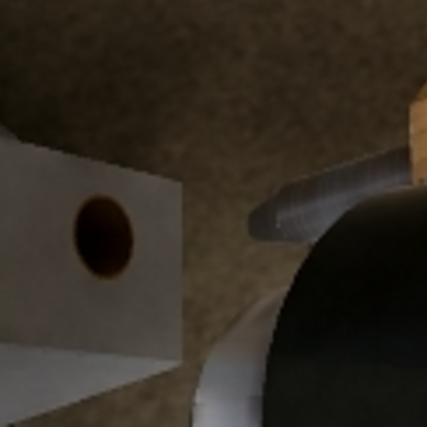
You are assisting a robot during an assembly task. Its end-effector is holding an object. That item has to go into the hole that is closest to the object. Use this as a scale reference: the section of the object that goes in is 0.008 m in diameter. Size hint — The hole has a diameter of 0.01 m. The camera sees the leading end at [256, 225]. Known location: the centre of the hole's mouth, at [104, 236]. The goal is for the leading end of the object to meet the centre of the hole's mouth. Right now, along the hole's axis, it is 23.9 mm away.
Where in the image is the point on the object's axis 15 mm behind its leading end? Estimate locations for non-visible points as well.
[357, 193]
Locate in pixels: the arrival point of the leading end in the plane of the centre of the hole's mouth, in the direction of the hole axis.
[94, 283]
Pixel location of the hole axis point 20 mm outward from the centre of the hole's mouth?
[236, 188]
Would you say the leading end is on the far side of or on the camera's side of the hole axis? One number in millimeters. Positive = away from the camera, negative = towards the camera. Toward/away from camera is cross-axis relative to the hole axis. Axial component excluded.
-4
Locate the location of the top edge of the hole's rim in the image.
[94, 198]
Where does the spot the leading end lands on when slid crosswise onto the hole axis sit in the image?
[262, 179]
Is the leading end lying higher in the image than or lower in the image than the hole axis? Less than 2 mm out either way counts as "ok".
lower
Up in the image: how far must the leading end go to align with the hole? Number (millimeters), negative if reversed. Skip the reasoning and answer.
5
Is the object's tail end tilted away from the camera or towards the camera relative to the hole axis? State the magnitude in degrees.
towards, 4°
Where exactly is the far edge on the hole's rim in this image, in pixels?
[130, 227]
